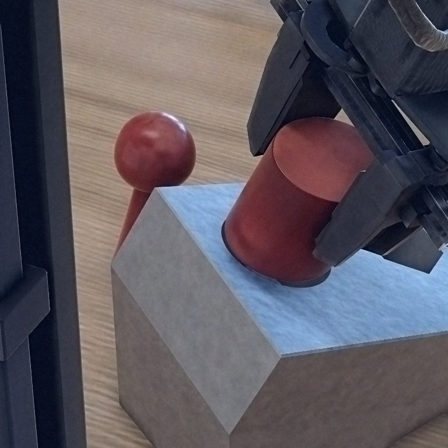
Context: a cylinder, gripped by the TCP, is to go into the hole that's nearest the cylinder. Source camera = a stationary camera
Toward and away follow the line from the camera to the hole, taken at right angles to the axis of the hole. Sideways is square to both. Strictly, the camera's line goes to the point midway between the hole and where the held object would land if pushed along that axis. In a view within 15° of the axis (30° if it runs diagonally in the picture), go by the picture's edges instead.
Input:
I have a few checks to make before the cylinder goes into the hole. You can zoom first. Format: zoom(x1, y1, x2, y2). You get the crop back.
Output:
zoom(170, 100, 420, 350)
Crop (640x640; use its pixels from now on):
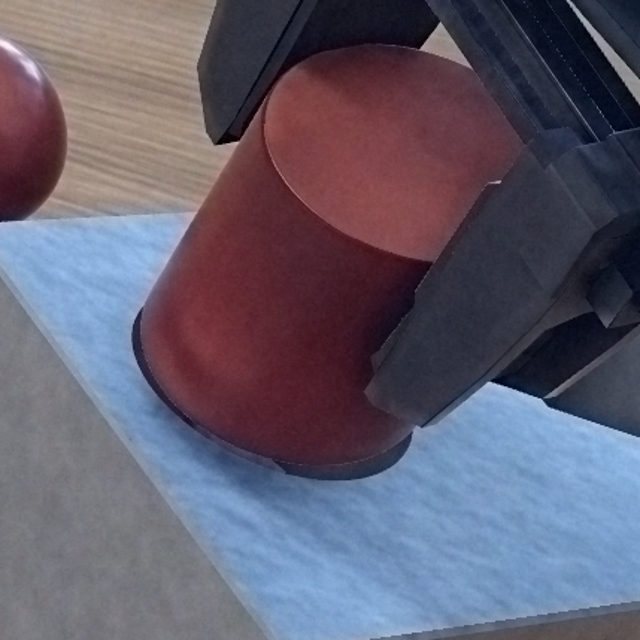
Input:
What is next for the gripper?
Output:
Swing the cylinder's rear end 11 degrees away from the camera, pivoting on its leading end. Shift the cylinder 7 mm away from the camera. Then slide it straight in.
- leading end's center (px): (285, 356)
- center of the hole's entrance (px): (274, 380)
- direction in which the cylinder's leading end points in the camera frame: [-0.36, 0.63, 0.69]
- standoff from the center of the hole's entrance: 8 mm
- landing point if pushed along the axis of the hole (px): (256, 403)
